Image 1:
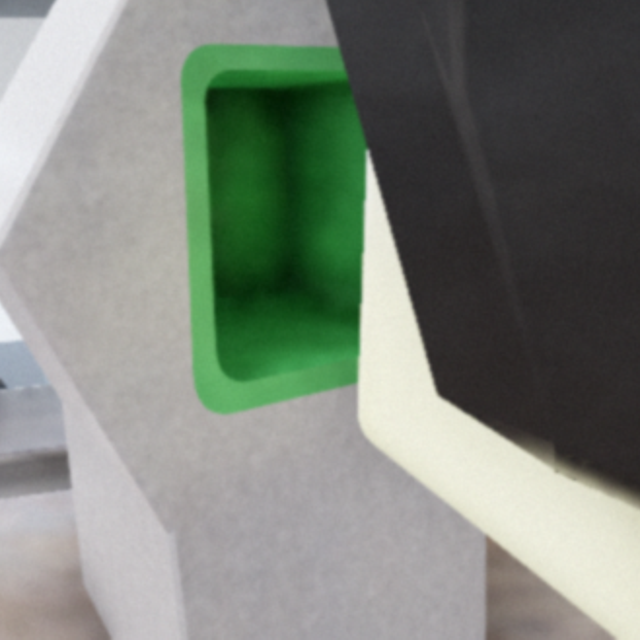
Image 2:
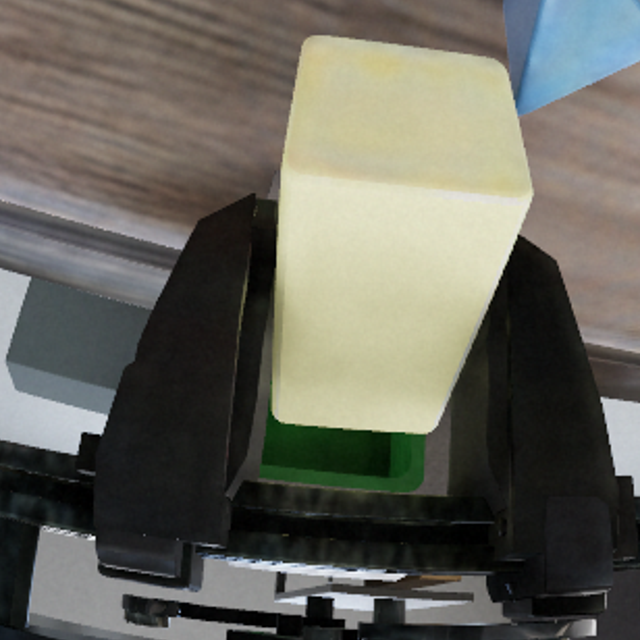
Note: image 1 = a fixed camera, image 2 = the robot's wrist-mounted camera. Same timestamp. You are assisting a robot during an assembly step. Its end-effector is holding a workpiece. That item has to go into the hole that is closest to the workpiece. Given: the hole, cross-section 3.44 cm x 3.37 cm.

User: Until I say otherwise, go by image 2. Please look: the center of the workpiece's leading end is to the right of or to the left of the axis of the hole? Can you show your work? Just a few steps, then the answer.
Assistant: Leading end at (356, 360), hole at (335, 395)
Gap along the axis ≈ 21.6 mm
Pushed straight in, it lands at (344, 398)
Its miss has a component of 10.1 px right
Scale that way ≈ 4.69 px/mm
Offset = 10.1 / 4.69 = 2.2 mm
=> Right

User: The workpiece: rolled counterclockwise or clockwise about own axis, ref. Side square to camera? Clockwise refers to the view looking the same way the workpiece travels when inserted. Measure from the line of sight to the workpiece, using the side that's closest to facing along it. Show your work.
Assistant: Across its leading end, its midline runs from (277, 353) to (434, 366)
Square to the camera, that would run from (279, 342) to (434, 376)
So it's rolled about 9° counterclockwise
=> Counterclockwise

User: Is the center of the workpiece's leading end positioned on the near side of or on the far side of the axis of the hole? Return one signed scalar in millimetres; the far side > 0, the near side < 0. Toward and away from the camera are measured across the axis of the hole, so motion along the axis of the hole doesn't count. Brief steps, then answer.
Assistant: Image 2: leading end at (356, 360), hole at (335, 395)
Image 1: leading end at (484, 237), hole at (332, 213)
Let g be the gap along the axis, d the offset away from image 2's camera, and s the offset to the right in image 2
s ≈ 2.1 mm
In image 2 it looks 7.4 mm out along the axis: 0.35 g + 0.94 d - 0.02 s = 7.4
In image 1 it looks 12.7 mm out along the axis: 0.66 g + 0.02 d - 0.75 s = 12.7
Solving: g = 21.6 mm, d = -0.1 mm
=> -0.1

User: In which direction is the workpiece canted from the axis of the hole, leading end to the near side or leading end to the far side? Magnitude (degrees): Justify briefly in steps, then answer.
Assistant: If it were straight, the workpiece would be seen about 23° from end-on
It's seen about 32° from end-on
Its rear end leans 32 - 23 = 9° to the far side, so its leading end points to the near side
=> 9 degrees to the near side

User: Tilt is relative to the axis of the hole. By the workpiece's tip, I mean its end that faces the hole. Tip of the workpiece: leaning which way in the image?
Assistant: Right

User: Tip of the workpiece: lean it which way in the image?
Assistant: Left

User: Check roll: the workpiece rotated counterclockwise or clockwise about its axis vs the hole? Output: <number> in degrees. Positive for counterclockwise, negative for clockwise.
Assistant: 1
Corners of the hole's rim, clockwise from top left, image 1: (203, 69), (424, 70), (443, 338), (217, 389)
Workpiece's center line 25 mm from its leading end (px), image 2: (373, 278)
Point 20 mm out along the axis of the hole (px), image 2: (344, 360)
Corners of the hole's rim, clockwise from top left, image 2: (266, 314), (414, 332), (410, 479), (247, 462)
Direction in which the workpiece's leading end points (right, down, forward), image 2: [-0.17, 0.71, 0.69]
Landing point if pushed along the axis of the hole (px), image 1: (317, 211)

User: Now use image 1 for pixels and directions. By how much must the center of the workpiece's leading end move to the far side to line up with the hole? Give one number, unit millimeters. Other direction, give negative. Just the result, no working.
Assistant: 2.2
